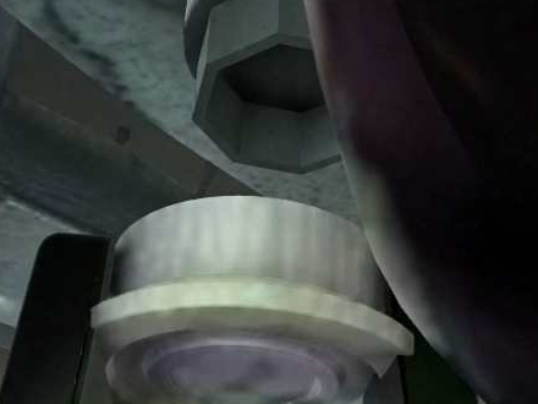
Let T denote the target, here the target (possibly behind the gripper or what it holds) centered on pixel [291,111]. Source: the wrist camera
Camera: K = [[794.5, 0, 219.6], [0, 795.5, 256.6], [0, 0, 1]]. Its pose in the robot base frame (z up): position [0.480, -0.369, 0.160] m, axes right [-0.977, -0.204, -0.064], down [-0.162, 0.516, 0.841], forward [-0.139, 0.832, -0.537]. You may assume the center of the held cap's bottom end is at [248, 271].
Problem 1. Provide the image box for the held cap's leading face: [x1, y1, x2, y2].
[113, 191, 387, 330]
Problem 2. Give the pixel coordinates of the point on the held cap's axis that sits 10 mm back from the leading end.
[244, 359]
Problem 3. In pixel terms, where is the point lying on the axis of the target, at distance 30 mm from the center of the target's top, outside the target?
[286, 342]
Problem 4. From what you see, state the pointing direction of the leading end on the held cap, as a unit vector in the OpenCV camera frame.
[0.06, -0.86, 0.51]
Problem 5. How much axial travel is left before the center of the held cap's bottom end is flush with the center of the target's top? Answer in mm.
21 mm
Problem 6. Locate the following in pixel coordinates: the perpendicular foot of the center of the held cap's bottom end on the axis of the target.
[288, 263]
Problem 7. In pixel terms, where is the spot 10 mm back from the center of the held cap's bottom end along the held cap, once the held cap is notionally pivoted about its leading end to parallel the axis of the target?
[244, 357]
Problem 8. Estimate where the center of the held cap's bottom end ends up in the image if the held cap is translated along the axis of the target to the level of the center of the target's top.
[256, 120]
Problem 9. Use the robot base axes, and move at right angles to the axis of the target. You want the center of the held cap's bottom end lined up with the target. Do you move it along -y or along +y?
-y
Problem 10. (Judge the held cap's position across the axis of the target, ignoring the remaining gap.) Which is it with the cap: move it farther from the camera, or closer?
Move it closer to the camera, 2 mm.
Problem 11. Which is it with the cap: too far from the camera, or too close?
Too far from the camera, 2 mm.
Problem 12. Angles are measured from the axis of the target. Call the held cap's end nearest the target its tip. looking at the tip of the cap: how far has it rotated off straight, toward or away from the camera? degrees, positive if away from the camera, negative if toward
-1.7°
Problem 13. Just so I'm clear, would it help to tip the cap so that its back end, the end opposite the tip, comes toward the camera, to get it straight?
Yes
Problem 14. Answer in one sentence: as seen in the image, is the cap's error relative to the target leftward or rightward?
Its error is leftward.
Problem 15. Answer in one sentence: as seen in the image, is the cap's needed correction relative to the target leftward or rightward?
Its needed correction is rightward.
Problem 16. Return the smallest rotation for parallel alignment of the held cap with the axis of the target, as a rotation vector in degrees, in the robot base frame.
[2, 0, 0]
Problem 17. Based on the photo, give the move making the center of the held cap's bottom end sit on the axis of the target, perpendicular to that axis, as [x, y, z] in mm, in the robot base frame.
[-3.5, -2.6, 0.0]
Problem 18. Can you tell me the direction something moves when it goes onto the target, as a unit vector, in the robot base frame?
[0.00, 0.00, -1.00]
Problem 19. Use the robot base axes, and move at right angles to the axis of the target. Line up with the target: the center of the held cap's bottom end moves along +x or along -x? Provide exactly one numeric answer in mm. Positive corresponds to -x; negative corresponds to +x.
3
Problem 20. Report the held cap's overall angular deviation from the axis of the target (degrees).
1.7°
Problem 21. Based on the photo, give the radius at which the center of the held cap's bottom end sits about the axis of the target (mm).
4 mm
